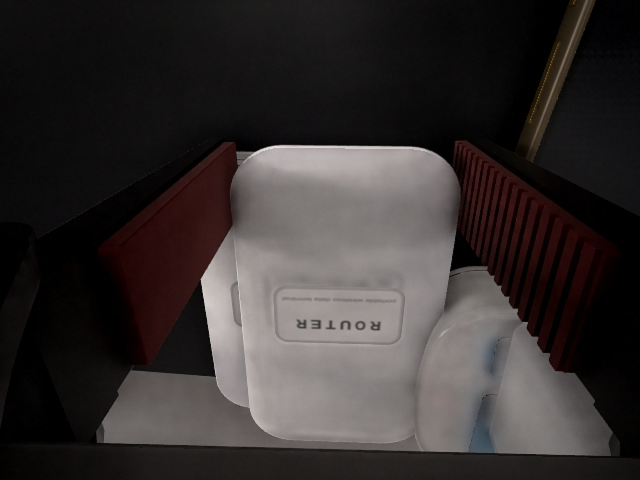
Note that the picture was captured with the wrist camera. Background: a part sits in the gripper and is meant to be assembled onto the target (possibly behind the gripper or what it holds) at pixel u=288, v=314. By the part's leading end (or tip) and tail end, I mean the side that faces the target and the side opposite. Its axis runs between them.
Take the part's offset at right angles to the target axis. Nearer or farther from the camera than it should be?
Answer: nearer

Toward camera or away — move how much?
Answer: 12.0 mm away from the camera.

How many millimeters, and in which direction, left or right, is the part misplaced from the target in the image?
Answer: 17.7 mm, right

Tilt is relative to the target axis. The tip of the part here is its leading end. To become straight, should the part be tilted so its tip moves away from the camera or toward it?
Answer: It should be tilted so its tip moves toward the camera.
